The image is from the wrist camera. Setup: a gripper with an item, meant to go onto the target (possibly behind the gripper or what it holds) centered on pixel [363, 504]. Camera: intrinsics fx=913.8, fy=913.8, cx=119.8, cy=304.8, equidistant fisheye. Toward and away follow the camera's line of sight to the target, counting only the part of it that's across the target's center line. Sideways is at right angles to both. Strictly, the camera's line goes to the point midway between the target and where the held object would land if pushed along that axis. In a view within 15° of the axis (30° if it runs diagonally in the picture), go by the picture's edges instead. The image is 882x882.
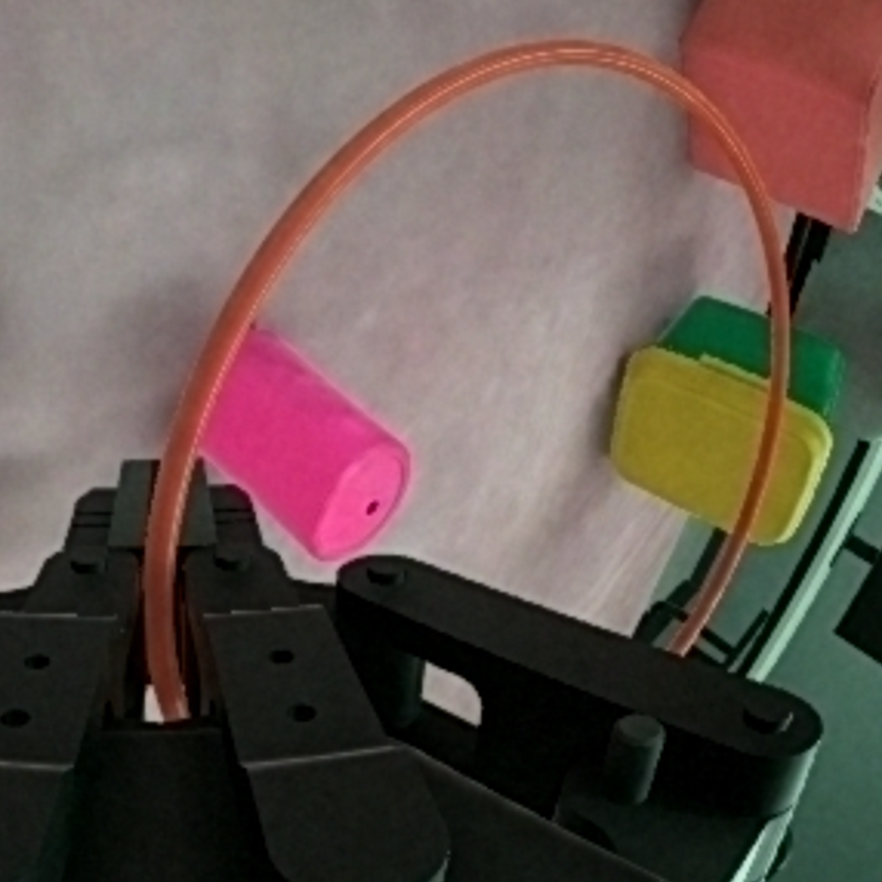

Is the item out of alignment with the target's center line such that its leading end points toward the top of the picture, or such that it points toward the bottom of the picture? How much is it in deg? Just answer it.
Down, 3°
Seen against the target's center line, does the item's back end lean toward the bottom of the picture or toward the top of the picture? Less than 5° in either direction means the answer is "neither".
neither
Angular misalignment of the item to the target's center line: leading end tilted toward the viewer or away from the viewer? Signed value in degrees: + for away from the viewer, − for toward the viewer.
19
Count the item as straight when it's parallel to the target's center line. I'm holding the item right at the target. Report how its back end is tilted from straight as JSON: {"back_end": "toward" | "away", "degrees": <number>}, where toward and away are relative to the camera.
{"back_end": "toward", "degrees": 19}
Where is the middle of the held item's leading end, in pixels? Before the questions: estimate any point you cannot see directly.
(549, 493)
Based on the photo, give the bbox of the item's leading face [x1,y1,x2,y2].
[141, 40, 777, 846]
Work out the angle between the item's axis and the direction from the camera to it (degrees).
52°
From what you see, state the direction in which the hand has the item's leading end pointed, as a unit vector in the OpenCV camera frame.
[-0.33, -0.20, 0.92]
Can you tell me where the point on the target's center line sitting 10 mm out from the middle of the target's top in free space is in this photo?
(400, 532)
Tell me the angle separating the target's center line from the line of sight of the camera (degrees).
61°
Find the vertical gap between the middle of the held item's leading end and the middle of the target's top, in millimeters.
32.5 mm
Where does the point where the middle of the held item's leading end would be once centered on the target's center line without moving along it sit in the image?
(491, 601)
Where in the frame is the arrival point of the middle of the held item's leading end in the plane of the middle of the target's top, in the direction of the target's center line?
(410, 403)
